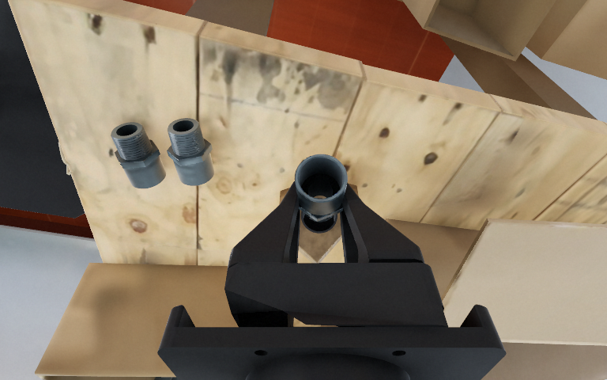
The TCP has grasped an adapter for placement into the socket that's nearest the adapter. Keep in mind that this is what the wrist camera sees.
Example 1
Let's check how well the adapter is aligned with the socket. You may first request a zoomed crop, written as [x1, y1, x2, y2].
[260, 160, 360, 260]
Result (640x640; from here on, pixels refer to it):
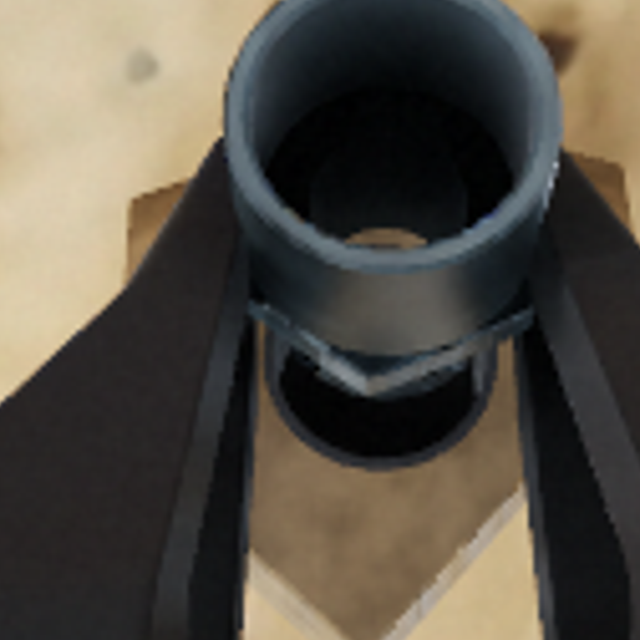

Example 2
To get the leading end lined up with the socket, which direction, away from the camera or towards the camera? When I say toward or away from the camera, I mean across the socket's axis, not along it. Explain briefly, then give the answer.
Leading end at [384, 294], socket at [379, 355]
Gap along the axis ≈ 29.2 mm
Pushed straight in, it lands at [378, 380]
Its miss has a component of 24.7 px towards the camera
Scale that way ≈ 9.05 px/mm
Offset = 24.7 / 9.05 = 2.7 mm
Answer: Away

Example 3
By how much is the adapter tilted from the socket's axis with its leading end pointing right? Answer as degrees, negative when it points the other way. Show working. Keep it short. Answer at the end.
Leading end at [384, 294]
30 mm back along its center line: [389, 172]
If it were straight, that would be at [393, 177]
The difference has a component of 4.3 px left
At about 12.51 px/mm, that's 4.3 / 12.51 = 0.3 mm
Its rear end leans asin(0.3 / 30) = 1° that way, so its leading end points right
Answer: 1

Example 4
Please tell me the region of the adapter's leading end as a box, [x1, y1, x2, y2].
[274, 192, 495, 401]

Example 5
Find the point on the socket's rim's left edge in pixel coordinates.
[274, 347]

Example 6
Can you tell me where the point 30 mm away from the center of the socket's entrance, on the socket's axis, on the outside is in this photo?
[386, 264]
